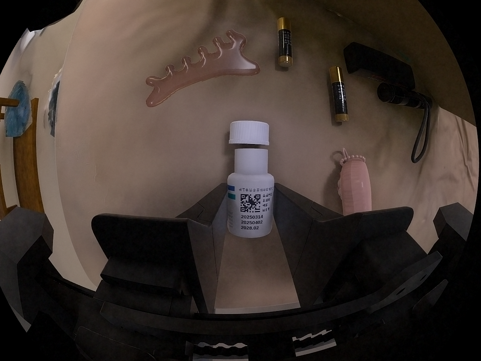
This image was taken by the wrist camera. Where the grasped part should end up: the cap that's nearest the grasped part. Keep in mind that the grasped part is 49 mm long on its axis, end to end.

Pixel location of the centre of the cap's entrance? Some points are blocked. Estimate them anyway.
[248, 144]

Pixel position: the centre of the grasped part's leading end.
[251, 149]

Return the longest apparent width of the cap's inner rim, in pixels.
34 px

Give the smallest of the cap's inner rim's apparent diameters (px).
1 px

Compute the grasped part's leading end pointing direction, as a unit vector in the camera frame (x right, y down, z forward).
[0.01, -0.99, -0.10]

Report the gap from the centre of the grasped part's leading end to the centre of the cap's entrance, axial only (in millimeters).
3 mm

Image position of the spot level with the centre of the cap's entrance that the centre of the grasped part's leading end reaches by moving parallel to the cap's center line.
[251, 144]

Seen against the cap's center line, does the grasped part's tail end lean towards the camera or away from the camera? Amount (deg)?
Towards, 4°

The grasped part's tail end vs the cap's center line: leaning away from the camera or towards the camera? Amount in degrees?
Towards, 4°

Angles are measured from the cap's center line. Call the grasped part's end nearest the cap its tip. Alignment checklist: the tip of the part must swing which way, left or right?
right
